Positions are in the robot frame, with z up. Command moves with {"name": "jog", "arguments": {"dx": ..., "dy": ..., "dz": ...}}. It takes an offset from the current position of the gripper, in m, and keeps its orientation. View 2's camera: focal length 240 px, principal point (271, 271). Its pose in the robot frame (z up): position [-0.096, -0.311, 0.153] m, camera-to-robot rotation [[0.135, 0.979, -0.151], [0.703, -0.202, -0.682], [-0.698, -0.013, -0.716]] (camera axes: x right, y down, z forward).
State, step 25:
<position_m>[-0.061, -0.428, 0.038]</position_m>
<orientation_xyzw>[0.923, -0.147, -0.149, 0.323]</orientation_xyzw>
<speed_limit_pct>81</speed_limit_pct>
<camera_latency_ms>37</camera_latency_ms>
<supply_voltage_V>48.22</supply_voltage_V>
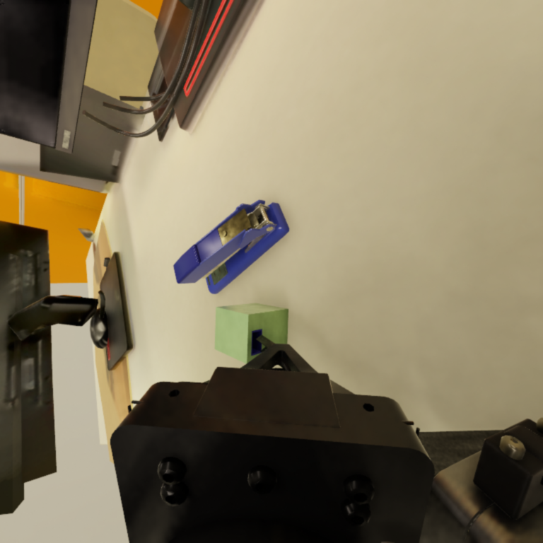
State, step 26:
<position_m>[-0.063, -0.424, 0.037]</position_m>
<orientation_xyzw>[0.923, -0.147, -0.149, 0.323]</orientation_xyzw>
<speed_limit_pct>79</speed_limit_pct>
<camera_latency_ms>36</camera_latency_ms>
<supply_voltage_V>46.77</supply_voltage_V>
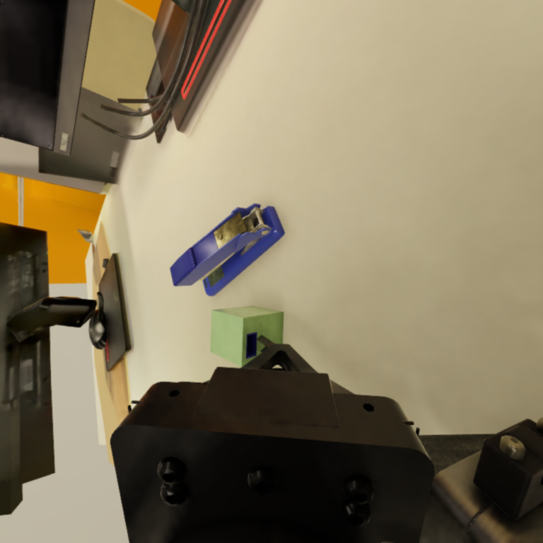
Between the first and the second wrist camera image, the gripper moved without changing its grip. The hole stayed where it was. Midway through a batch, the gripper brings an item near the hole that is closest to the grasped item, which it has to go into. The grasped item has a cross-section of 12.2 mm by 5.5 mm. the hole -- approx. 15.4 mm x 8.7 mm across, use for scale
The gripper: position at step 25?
[-0.061, -0.428, 0.038]
